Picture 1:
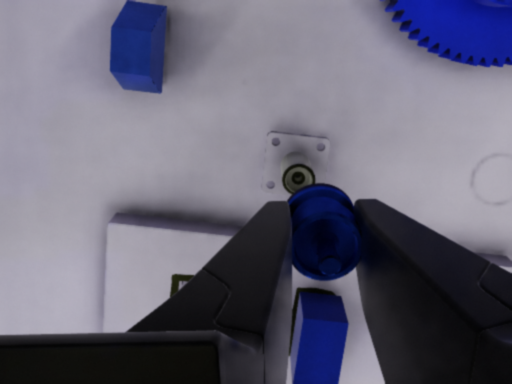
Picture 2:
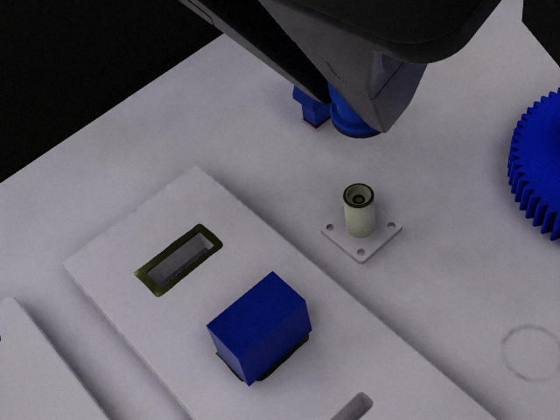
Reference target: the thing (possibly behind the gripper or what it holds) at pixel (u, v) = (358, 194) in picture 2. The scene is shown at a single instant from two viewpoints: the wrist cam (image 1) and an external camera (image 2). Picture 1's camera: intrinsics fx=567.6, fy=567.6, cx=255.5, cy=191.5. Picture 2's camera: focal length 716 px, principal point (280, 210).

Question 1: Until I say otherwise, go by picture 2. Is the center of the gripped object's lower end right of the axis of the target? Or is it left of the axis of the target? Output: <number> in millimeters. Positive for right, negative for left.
2
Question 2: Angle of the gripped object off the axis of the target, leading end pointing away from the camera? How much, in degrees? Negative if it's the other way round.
2.3
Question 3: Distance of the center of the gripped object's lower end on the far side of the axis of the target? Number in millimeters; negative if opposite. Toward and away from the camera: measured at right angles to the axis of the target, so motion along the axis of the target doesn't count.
-1
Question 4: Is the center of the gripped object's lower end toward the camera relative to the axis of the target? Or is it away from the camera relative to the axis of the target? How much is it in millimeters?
1 mm toward
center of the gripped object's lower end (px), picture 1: (318, 215)
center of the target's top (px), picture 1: (298, 180)
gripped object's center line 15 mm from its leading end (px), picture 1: (326, 247)
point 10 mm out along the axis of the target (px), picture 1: (301, 191)
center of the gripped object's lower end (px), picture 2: (362, 117)
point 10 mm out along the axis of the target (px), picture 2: (356, 171)
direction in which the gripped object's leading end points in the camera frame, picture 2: [0.16, 0.56, 0.81]
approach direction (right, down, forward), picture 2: [0.13, 0.60, 0.79]
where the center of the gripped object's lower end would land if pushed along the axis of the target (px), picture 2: (366, 195)
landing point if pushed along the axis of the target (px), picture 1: (307, 176)
